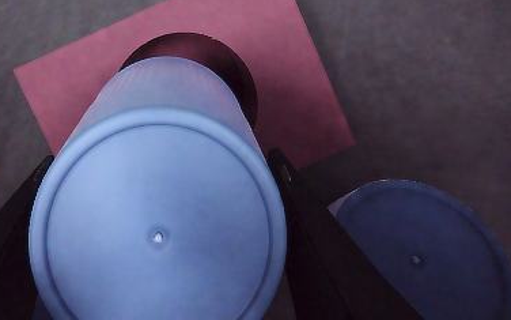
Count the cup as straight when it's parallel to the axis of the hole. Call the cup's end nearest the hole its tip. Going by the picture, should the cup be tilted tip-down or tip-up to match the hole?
tip-up

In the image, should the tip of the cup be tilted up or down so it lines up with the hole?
up

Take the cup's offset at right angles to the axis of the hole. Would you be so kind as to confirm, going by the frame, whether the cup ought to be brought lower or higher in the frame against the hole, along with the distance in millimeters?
Higher, 11.5 mm

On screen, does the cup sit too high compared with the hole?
No

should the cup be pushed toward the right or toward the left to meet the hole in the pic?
toward the right

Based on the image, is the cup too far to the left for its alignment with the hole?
Yes

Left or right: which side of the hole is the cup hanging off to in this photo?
left
